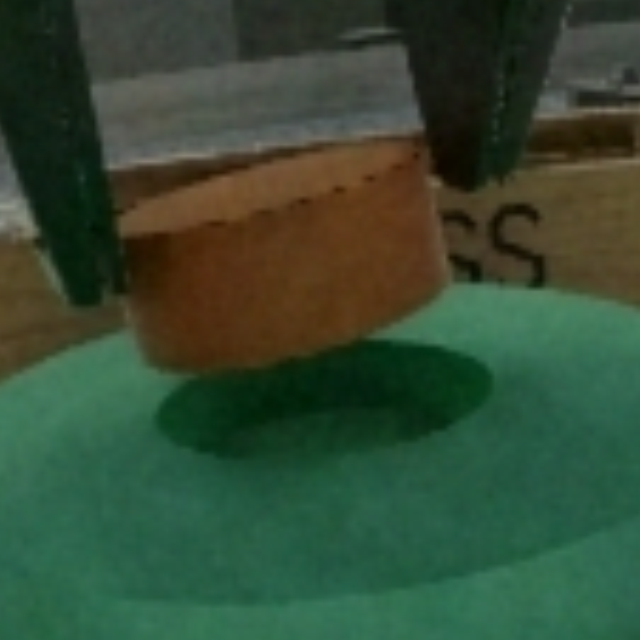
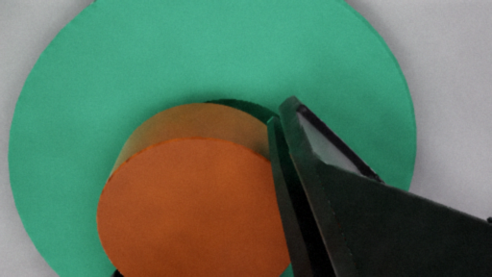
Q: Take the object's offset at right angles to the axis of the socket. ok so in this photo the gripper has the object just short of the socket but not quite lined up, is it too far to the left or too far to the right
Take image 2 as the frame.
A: too far to the left
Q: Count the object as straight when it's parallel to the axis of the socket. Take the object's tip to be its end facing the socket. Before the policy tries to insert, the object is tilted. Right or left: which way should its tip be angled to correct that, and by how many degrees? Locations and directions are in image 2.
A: Left, 7 degrees
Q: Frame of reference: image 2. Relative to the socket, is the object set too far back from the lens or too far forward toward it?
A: Too far forward toward the lens, 3.8 mm.
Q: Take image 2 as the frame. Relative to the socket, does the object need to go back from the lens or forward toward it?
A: Back from the lens, 3.8 mm.
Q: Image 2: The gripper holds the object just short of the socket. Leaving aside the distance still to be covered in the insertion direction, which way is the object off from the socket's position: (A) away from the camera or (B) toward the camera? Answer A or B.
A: B
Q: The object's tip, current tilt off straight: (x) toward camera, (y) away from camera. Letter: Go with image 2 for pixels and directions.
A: x
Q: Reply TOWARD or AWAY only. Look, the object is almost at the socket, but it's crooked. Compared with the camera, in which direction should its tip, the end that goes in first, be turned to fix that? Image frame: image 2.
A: AWAY
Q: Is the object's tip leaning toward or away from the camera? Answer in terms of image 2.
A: It's leaning toward the camera.
